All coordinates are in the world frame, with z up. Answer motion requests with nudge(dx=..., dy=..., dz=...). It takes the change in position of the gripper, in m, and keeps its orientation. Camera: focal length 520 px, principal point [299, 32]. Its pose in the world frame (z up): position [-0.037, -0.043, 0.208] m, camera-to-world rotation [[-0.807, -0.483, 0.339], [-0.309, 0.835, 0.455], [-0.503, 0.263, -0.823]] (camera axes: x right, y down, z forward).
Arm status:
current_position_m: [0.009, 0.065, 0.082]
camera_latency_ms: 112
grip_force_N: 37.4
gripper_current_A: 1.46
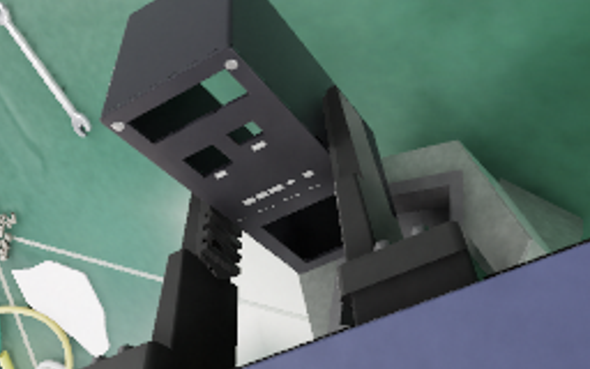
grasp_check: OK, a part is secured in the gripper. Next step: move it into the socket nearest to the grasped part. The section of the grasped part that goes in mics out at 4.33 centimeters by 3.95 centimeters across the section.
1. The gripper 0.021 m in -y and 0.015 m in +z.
nudge(dx=0.000, dy=-0.021, dz=0.015)

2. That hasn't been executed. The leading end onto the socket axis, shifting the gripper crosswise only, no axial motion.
nudge(dx=-0.014, dy=-0.006, dz=0.011)
